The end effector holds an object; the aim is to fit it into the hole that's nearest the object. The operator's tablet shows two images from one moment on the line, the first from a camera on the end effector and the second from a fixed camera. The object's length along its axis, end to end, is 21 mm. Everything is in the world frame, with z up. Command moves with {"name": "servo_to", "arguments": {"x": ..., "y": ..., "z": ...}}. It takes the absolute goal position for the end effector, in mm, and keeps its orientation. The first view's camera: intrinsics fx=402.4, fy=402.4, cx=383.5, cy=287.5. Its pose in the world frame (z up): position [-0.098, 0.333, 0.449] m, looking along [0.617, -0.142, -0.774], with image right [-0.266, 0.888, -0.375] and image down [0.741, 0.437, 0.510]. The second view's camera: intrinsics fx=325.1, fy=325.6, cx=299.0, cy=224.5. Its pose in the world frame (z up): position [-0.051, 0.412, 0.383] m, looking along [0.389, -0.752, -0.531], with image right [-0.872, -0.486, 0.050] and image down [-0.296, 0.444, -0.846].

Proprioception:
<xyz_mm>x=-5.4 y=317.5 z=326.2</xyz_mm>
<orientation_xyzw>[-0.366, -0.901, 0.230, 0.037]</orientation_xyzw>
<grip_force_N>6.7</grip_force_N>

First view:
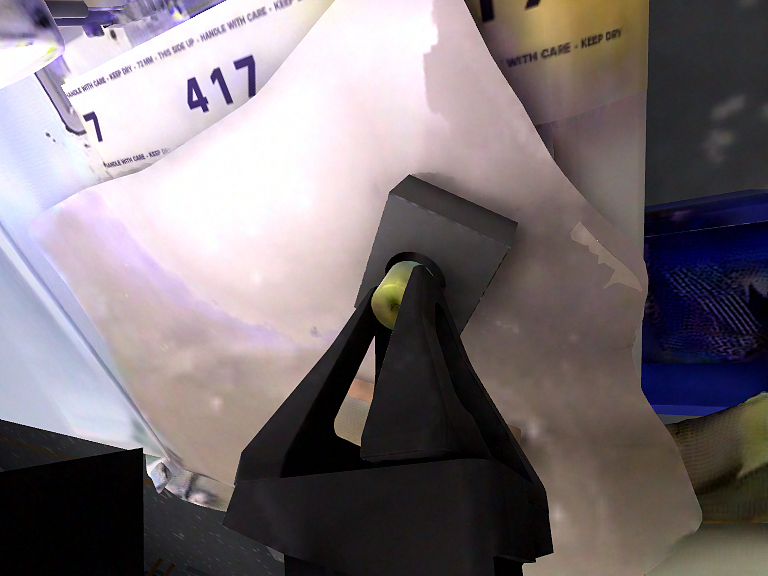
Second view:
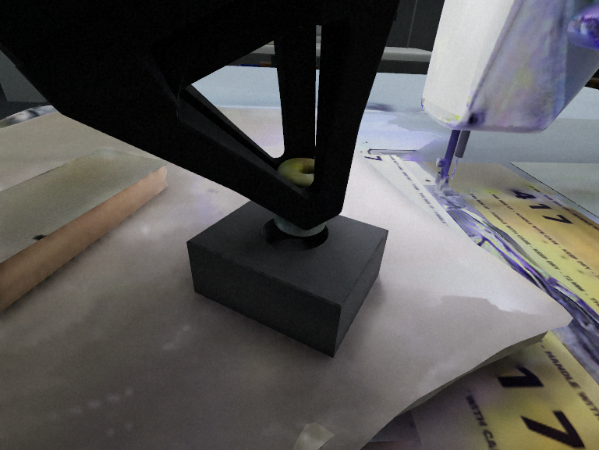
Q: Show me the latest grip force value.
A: 6.7 N

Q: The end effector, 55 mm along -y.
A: {"name": "servo_to", "arguments": {"x": -5.4, "y": 262.5, "z": 326.2}}
